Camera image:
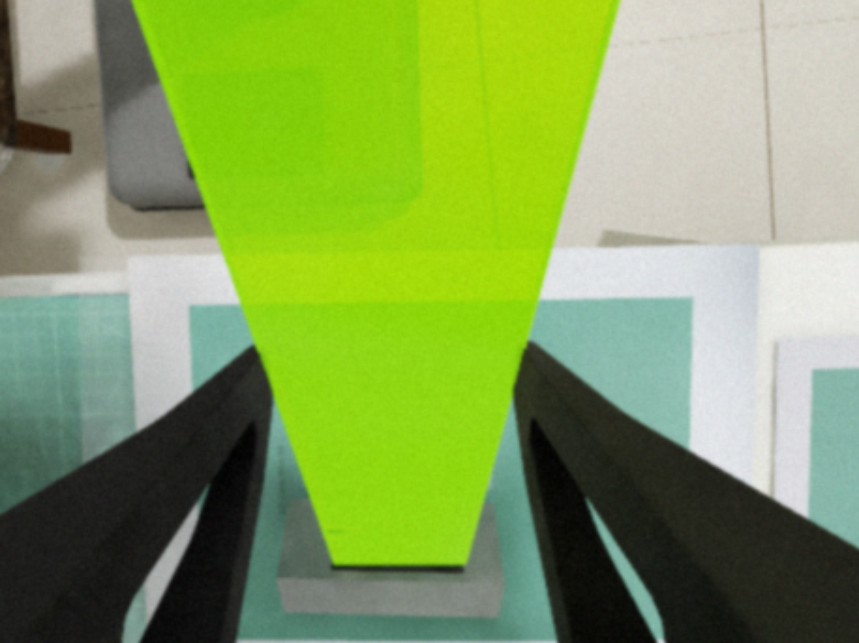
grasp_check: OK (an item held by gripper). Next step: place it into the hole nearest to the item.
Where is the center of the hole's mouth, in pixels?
(396, 567)
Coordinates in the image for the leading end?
(399, 561)
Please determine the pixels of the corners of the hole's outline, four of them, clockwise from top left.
(331, 561), (463, 564), (464, 573), (330, 570)
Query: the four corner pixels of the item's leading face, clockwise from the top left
(335, 557), (464, 556), (465, 565), (334, 565)
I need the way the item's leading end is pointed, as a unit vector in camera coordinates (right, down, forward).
[0.05, 0.66, 0.75]
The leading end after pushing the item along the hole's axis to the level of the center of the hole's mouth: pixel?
(399, 565)
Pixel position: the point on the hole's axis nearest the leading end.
(396, 562)
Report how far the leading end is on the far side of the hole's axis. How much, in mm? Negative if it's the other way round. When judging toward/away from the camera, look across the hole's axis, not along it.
+0.6
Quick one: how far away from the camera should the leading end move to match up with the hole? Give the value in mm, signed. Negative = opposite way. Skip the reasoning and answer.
-0.6
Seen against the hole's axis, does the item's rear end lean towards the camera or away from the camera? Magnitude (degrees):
13 deg towards
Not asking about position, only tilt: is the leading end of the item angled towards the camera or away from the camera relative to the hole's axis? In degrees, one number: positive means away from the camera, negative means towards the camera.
+13
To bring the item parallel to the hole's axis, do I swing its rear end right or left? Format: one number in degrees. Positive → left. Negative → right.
-1
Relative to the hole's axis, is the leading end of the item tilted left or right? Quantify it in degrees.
1 deg right
